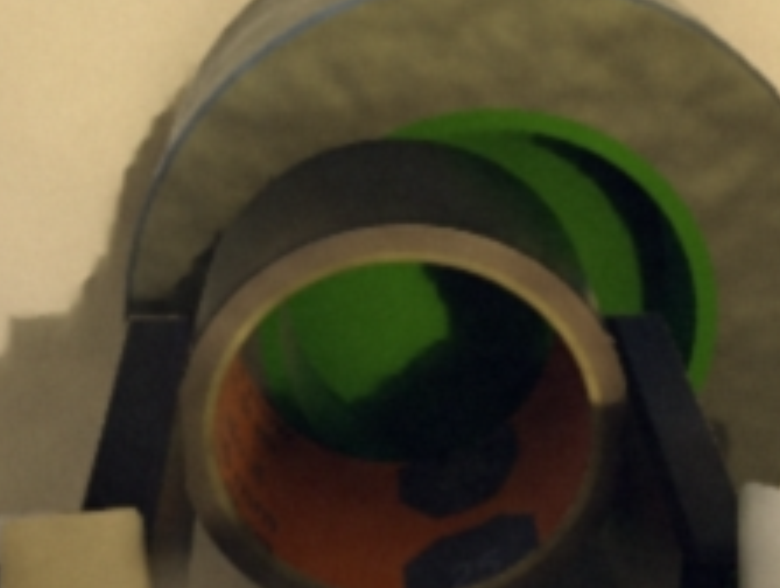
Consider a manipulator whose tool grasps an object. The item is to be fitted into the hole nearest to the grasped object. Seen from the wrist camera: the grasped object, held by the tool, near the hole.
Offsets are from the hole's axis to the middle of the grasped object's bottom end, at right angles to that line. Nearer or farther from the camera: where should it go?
farther

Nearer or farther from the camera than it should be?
nearer

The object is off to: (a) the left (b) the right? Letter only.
a

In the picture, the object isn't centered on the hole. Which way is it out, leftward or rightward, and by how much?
Leftward, 10.9 mm

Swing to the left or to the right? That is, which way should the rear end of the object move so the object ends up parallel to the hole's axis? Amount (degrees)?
Right, 1°
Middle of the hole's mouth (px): x=488, y=328
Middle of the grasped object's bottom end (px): x=395, y=320
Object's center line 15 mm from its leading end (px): x=400, y=384
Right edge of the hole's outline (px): x=696, y=292
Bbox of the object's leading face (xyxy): [202, 137, 587, 489]
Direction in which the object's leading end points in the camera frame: [0.00, -0.26, 0.96]
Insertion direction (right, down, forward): [-0.01, -0.26, 0.96]
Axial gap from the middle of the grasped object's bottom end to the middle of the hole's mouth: 3.1 mm
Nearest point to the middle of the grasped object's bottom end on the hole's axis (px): x=491, y=340
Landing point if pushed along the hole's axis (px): x=394, y=308
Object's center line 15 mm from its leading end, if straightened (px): x=402, y=384
